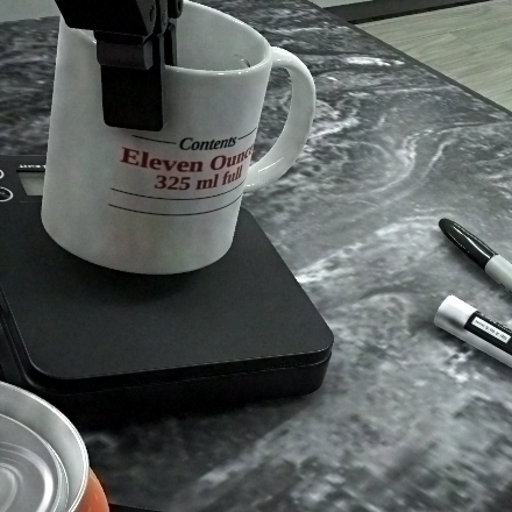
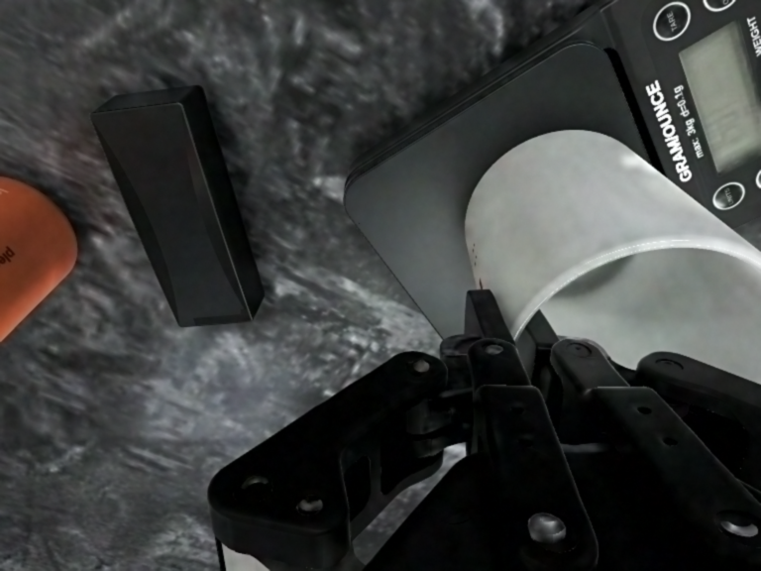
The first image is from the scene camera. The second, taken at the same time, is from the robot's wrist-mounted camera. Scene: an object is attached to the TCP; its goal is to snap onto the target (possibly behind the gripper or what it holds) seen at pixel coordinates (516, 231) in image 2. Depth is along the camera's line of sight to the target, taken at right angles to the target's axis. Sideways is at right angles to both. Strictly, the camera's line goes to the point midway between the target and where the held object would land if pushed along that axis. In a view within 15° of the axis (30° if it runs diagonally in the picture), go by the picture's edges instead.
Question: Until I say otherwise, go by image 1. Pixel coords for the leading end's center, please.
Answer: (139, 227)
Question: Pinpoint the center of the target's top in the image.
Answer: (157, 275)
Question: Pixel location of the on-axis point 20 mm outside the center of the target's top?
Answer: (164, 238)
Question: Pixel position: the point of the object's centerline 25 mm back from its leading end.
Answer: (147, 179)
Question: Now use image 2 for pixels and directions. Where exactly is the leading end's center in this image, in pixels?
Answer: (555, 219)
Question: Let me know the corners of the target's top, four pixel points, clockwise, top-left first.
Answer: (329, 193), (597, 24), (693, 266), (463, 368)
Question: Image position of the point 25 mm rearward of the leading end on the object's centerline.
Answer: (572, 246)
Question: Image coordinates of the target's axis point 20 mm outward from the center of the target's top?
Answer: (525, 252)
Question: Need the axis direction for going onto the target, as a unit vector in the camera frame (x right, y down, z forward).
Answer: [0.04, -0.56, 0.83]
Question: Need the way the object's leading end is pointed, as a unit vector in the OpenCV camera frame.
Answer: [0.02, -0.54, 0.84]
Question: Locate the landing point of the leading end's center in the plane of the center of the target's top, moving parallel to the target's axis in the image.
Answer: (547, 205)
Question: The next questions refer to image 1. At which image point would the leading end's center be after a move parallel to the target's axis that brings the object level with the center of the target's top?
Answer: (134, 253)
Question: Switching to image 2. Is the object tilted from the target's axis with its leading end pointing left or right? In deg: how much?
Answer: 1° left
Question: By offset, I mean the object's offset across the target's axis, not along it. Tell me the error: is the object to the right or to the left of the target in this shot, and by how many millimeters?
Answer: To the right, 17.4 millimeters
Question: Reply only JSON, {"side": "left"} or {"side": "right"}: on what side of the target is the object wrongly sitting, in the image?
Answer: {"side": "right"}
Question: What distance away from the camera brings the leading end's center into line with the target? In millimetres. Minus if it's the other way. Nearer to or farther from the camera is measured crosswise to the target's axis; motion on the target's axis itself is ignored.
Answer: 5.8
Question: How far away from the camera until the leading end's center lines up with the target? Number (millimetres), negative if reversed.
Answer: 5.8
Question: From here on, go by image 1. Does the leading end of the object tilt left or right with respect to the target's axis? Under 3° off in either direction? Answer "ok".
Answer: ok
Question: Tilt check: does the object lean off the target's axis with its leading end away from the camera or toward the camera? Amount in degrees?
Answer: 1° toward
